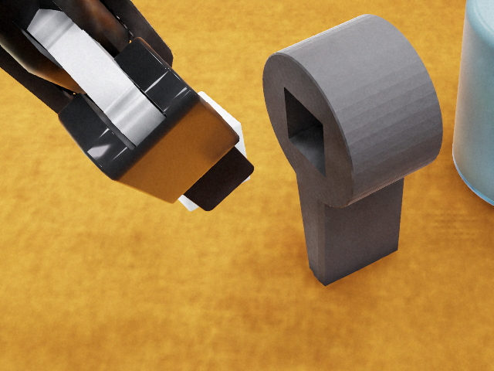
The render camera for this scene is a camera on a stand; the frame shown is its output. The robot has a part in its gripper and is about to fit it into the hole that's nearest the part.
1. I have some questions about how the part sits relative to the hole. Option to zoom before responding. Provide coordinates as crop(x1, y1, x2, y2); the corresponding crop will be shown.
crop(160, 0, 390, 230)
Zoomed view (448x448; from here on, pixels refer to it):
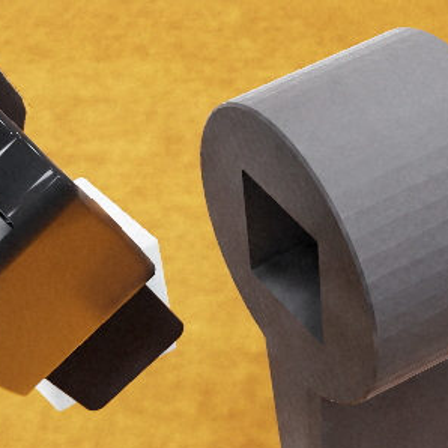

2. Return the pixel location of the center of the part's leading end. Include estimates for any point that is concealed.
(130, 261)

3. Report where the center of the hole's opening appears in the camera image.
(282, 257)

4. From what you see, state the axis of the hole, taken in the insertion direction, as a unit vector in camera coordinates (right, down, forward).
[0.86, -0.41, 0.29]

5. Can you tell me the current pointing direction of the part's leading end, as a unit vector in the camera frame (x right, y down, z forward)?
[0.82, -0.46, 0.34]

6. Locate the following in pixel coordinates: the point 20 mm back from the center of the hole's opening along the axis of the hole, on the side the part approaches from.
(186, 302)

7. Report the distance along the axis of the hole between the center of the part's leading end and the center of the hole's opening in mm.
27.0 mm

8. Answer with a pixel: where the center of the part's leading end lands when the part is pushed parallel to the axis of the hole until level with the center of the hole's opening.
(262, 201)

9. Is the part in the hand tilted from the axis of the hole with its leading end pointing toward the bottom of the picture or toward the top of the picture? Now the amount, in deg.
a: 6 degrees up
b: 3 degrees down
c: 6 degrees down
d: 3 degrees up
d

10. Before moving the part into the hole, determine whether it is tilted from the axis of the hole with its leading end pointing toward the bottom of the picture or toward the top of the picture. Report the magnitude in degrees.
3 degrees up

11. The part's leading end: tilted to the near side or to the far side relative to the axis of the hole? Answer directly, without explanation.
far side

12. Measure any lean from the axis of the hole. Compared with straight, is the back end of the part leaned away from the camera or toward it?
Toward the camera
